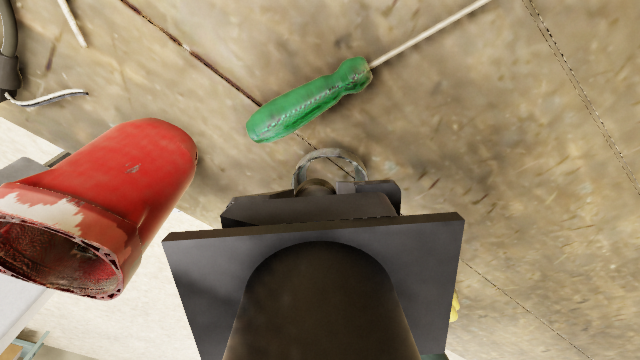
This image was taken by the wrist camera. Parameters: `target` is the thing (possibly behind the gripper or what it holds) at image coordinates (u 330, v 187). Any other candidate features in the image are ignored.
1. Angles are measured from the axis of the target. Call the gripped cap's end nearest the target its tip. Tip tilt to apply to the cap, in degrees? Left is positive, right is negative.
-4°
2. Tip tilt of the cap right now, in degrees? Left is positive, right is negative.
+4°
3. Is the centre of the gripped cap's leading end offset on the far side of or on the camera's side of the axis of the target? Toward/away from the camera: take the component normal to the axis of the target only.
camera's side
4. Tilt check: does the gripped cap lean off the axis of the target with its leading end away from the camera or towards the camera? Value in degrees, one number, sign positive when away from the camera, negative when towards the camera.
18
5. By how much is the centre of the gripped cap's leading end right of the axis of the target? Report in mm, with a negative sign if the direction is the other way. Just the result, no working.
-10.5
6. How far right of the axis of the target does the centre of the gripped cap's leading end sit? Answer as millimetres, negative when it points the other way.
-10.5
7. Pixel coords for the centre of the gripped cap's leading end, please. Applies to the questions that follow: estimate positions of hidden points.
(315, 197)
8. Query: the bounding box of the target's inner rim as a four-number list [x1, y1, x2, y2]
[293, 157, 366, 213]
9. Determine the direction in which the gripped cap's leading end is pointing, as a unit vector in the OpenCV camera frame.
[-0.03, -0.35, 0.94]
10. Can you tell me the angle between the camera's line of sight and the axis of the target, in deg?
40°
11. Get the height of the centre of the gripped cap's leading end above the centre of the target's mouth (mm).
17.6 mm
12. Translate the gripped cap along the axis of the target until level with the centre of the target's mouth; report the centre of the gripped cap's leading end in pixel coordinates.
(317, 183)
